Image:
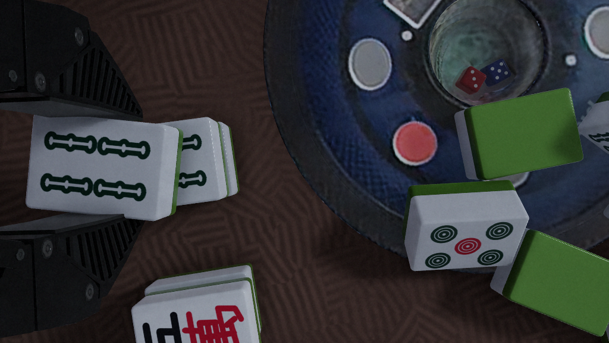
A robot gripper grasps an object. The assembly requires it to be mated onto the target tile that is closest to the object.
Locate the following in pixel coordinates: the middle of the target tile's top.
(158, 165)

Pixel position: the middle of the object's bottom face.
(121, 166)

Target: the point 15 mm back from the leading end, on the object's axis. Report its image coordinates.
(106, 166)

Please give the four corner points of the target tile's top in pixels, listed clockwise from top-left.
(93, 131), (210, 115), (222, 200), (105, 215)

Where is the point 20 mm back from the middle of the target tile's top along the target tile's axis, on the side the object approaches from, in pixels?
(143, 165)

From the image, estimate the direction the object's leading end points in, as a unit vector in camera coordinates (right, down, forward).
[0.01, -0.02, 1.00]

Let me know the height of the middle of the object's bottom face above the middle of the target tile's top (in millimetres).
3.4 mm

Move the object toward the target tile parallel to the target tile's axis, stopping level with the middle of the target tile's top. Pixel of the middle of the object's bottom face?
(124, 166)

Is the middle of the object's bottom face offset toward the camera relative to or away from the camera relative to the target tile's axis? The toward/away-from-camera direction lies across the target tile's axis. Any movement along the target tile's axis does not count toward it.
Away

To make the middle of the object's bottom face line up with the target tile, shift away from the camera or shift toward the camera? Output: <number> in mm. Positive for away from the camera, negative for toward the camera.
-14.3

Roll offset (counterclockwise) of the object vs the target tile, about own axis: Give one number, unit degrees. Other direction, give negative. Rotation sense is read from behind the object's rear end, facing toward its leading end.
-14

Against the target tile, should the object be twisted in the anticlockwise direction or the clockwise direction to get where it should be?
anticlockwise
